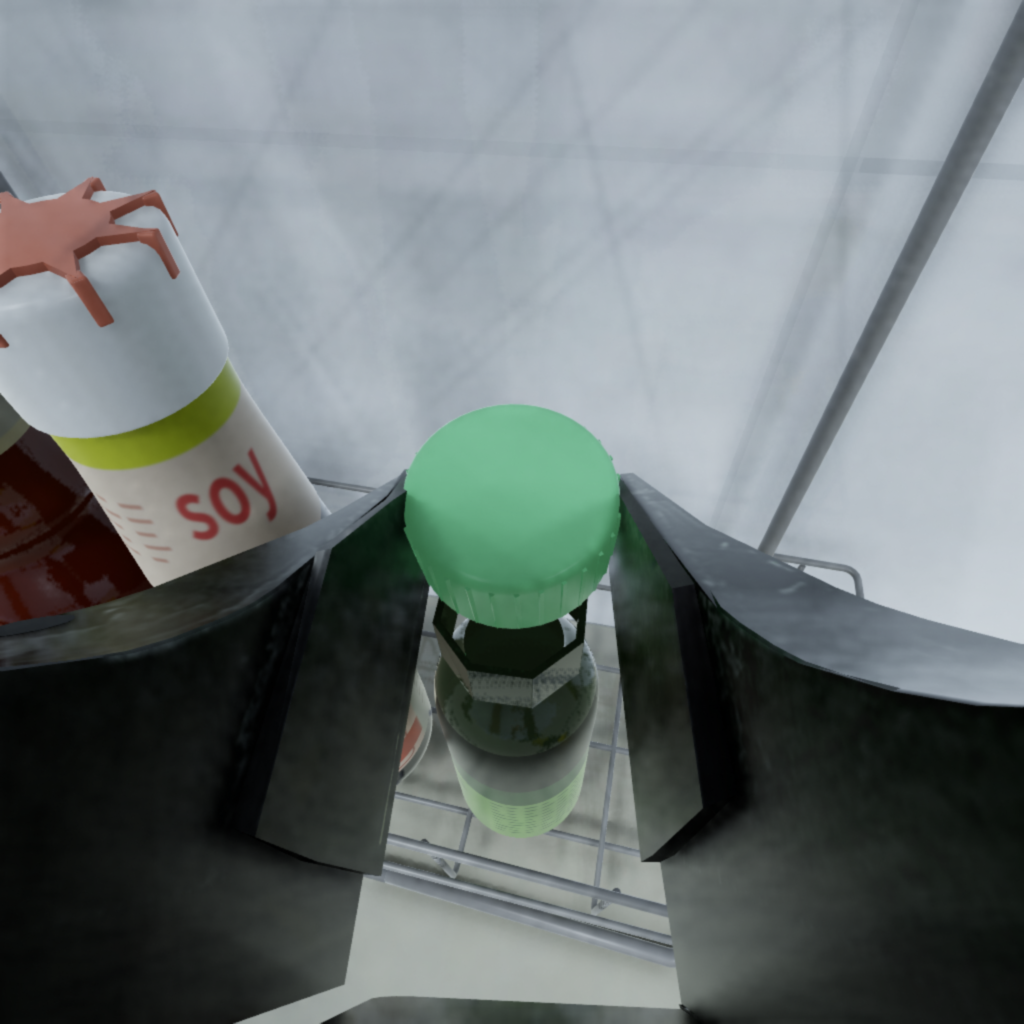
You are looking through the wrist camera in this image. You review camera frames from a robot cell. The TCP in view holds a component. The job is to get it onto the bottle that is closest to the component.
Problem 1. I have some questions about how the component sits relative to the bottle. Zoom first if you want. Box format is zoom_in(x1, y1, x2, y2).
zoom_in(320, 390, 720, 790)
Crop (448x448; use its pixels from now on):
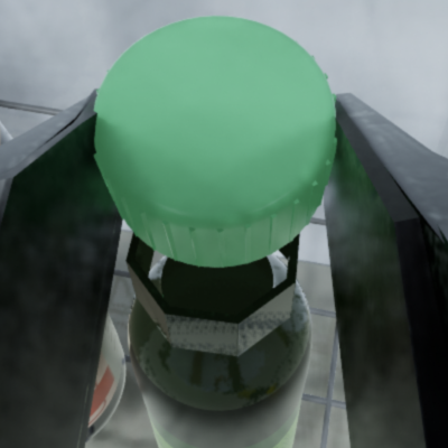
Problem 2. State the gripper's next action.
Swing the component's tail end 9.0° to the far side, pivoting on its leading end. Move the component 1.1 mm left and 8.0 mm to the near side. Then guide it straight on.
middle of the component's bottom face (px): [217, 163]
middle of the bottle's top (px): [216, 239]
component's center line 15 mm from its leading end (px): [213, 118]
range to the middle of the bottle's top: 11.8 cm
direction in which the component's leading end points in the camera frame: [0.04, 0.48, 0.87]
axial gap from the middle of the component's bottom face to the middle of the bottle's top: 11.4 mm
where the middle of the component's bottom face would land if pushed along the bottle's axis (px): [219, 200]
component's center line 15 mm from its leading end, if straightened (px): [214, 105]
